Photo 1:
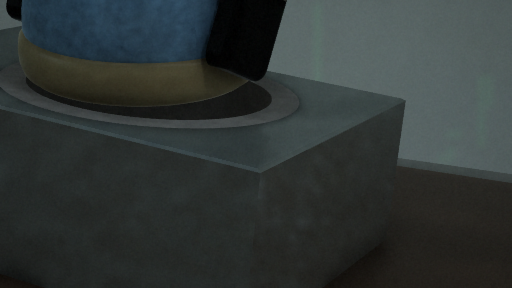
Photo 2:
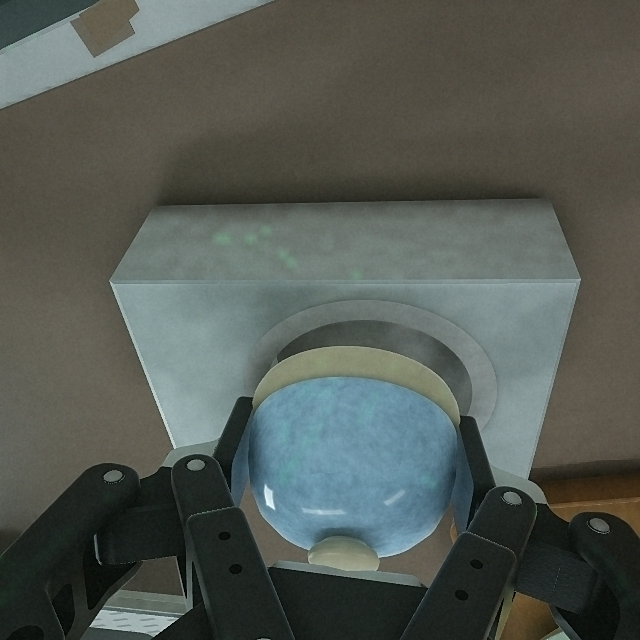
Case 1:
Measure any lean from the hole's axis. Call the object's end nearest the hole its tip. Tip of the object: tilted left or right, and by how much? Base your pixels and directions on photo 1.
Right by 5°

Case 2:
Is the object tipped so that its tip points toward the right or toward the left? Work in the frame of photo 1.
Its tip points toward the right.

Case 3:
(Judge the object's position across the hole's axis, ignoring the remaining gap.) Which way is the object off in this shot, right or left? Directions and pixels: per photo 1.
It's off to the left.

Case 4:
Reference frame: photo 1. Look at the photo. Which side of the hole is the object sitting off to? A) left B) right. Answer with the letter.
A

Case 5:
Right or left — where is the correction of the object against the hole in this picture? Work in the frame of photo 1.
Right

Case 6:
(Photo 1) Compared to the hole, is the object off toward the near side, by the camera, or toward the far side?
Toward the far side, 2.3 mm.

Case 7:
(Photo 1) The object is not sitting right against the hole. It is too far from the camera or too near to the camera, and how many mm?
Too far from the camera, by 2.3 mm.

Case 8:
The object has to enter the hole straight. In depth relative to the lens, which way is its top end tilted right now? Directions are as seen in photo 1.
Toward the lens

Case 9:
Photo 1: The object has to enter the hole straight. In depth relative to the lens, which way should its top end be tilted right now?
Away from the lens
